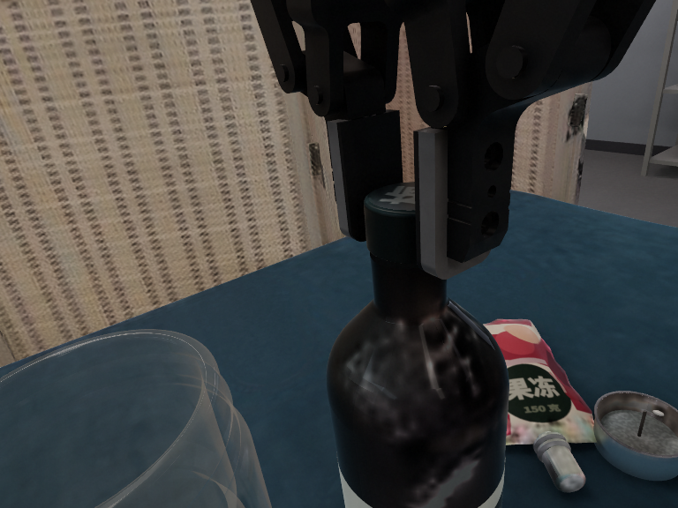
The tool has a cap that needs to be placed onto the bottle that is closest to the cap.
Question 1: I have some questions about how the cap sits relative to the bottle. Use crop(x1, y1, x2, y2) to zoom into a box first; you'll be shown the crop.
crop(330, 150, 510, 330)
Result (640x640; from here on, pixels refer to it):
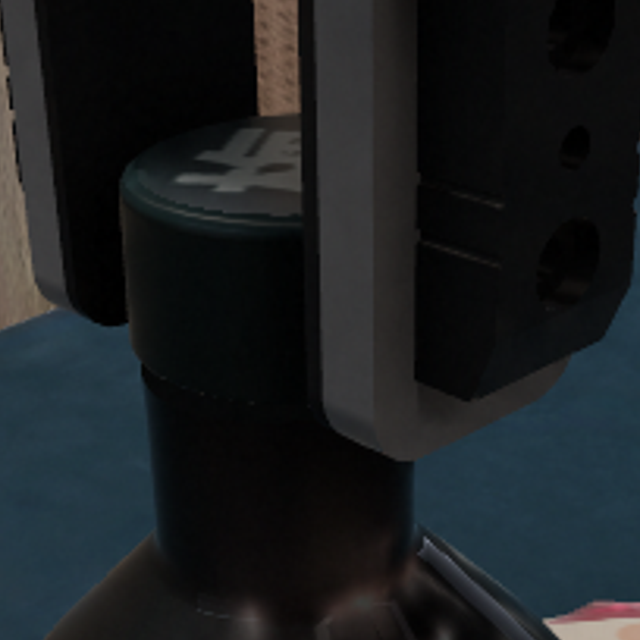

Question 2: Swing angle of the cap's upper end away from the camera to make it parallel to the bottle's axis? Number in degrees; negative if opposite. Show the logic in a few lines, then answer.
Bottom at [305, 329]
10 mm back along its center line: [302, 217]
If it were straight, that would be at [300, 218]
The difference has a component of 0.8 px further from the camera
At about 4.33 px/mm, that's 0.8 / 4.33 = 0.2 mm
Its upper end leans asin(0.2 / 10) = 1° that way, so its bottom points nearer to the camera
So: -1

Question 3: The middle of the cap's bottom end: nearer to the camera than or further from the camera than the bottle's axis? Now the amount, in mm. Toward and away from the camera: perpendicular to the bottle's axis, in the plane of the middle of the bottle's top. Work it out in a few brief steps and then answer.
Bottom at [305, 329], bottle at [275, 359]
Gap along the axis ≈ 5.0 mm
Pushed straight on, it lands at [307, 381]
Its miss has a component of 23.7 px nearer to the camera
Scale that way ≈ 5.04 px/mm
Offset = 23.7 / 5.04 = 4.7 mm
So: Nearer, 4.7 mm
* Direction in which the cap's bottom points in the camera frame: [0.09, 0.90, 0.42]
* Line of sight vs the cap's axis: 66 degrees
